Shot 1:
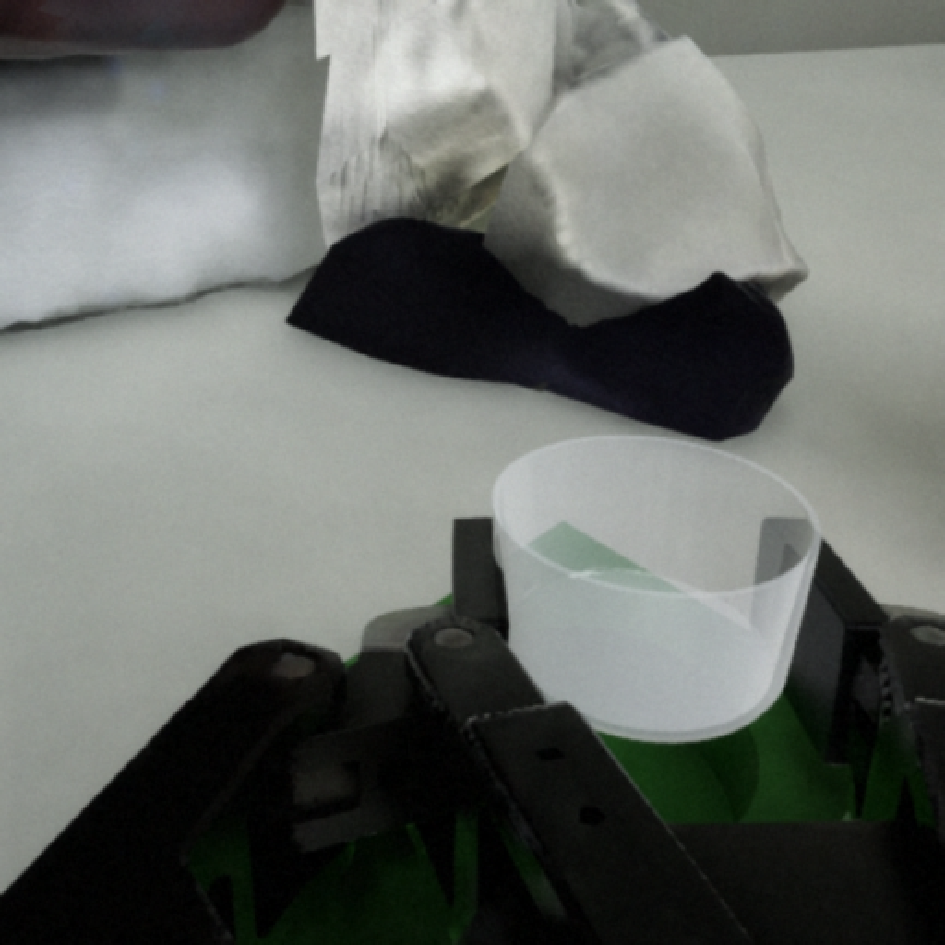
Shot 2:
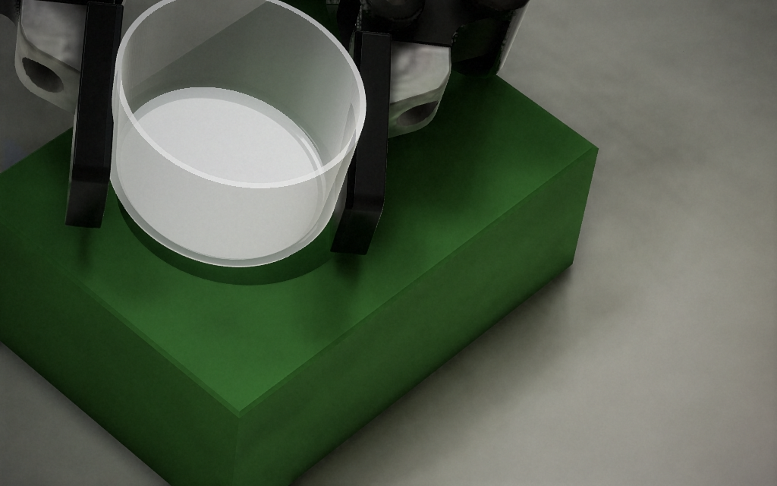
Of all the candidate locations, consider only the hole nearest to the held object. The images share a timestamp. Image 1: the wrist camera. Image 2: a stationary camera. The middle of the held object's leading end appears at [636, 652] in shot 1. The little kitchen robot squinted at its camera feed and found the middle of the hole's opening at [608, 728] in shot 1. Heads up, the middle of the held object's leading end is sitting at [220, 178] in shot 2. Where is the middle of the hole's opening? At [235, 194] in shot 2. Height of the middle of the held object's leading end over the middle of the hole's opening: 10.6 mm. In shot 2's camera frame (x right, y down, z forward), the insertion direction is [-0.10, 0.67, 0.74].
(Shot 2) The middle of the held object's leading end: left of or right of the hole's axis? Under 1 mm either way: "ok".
left
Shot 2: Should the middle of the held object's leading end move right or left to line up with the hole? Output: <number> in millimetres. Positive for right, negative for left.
3.2
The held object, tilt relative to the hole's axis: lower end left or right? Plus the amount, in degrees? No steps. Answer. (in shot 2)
left, 5 degrees
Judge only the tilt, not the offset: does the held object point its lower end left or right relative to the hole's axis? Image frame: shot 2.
left
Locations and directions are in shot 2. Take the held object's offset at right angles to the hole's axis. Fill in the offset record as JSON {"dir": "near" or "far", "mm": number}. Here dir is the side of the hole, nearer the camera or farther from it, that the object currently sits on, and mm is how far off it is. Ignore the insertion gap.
{"dir": "near", "mm": 6.2}
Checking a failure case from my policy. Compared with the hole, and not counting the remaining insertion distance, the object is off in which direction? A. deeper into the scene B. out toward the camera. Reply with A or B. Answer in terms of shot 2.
B
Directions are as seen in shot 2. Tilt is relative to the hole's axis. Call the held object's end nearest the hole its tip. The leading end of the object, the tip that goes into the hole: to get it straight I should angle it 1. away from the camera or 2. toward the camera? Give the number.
2
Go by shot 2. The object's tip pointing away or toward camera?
away
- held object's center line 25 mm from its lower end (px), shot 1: [651, 515]
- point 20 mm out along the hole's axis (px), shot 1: [631, 634]
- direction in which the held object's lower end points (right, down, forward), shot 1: [-0.01, 0.87, 0.49]
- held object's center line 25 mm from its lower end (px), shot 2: [239, 94]
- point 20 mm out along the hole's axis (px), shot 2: [242, 121]
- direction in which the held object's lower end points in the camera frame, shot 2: [-0.18, 0.59, 0.79]
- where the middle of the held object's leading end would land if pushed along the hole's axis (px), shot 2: [216, 216]
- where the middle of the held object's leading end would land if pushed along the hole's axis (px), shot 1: [624, 700]
